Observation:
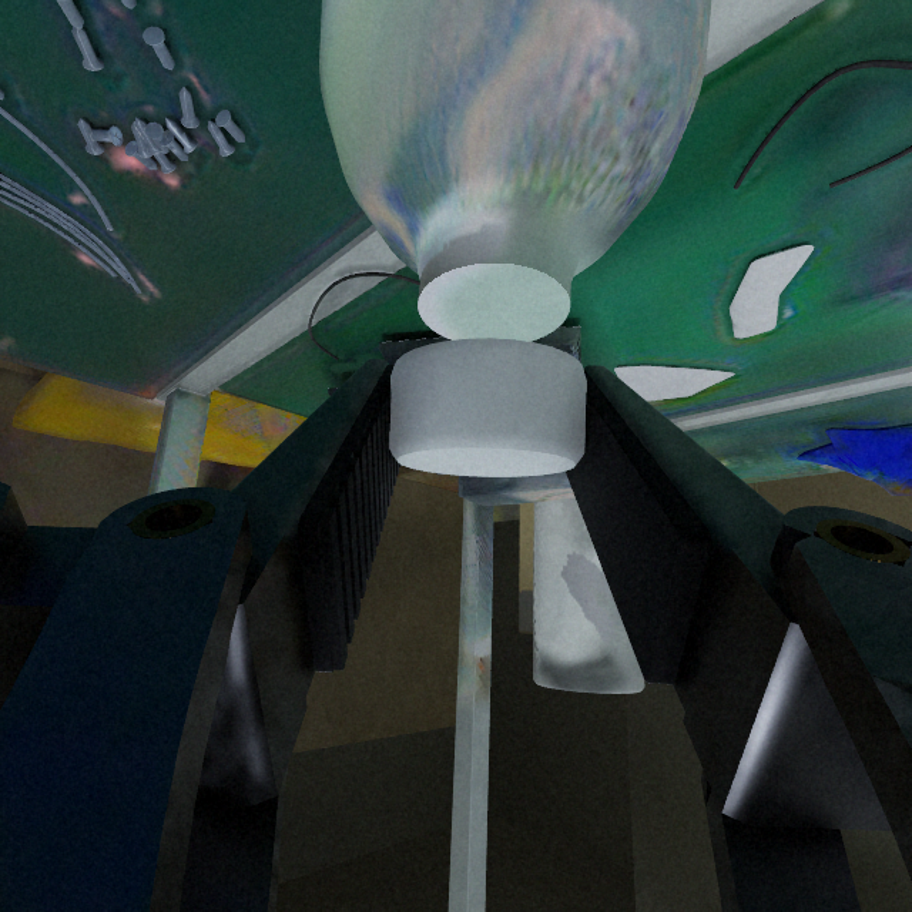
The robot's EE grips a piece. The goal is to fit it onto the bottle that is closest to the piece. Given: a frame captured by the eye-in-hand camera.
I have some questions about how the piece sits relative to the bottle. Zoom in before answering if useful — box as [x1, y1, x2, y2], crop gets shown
[270, 140, 620, 490]
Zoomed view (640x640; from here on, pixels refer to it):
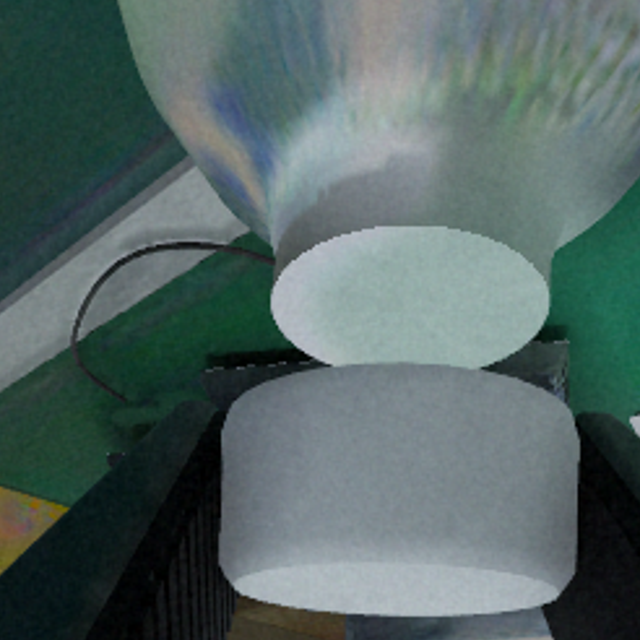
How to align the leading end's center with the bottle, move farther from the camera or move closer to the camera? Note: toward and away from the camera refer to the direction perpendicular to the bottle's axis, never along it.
farther
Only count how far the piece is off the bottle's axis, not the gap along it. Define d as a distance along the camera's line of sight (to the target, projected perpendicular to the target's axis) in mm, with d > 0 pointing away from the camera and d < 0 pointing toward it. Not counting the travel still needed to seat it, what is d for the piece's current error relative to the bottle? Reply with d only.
-2.0
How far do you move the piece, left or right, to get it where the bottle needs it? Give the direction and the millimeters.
0.8 mm right
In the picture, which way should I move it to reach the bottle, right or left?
right
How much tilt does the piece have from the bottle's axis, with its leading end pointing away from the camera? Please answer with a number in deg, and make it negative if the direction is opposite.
-6
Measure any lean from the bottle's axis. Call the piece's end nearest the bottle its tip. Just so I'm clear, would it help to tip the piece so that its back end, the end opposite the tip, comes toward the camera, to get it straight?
Yes
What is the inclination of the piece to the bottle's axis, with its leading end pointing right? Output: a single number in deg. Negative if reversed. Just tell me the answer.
0
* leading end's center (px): [398, 429]
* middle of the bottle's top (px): [408, 312]
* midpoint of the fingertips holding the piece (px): [391, 499]
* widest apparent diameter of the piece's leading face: 353 px
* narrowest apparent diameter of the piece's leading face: 117 px
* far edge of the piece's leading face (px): [398, 478]
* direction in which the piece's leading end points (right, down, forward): [0.03, -0.98, 0.17]
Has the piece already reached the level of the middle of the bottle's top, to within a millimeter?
no
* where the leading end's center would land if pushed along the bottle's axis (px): [401, 301]
